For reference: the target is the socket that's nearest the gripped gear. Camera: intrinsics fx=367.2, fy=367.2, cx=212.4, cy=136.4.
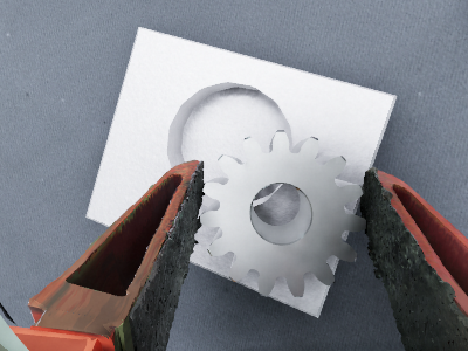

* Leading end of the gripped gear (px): (276, 201)
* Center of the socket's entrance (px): (227, 147)
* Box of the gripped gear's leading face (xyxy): [210, 136, 343, 268]
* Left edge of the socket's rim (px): (166, 146)
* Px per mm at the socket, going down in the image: 2.9
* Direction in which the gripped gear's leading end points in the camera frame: [0.12, 0.06, 0.99]
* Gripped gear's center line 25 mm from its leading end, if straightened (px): (266, 220)
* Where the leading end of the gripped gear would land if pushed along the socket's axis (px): (277, 198)
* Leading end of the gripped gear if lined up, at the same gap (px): (223, 147)
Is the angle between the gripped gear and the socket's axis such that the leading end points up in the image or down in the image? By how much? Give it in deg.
Down, 4°
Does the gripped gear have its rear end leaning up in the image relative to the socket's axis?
Yes
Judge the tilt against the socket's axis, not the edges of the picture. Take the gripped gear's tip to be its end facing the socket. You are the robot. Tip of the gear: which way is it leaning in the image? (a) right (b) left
b
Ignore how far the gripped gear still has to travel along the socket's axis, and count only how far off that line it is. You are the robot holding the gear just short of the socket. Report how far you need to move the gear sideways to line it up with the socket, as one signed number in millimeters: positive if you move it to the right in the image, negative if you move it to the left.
-17 mm
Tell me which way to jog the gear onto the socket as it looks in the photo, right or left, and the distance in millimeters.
Left, 17 millimeters
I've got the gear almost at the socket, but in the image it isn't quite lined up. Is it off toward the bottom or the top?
bottom
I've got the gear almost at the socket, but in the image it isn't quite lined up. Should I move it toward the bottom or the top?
top
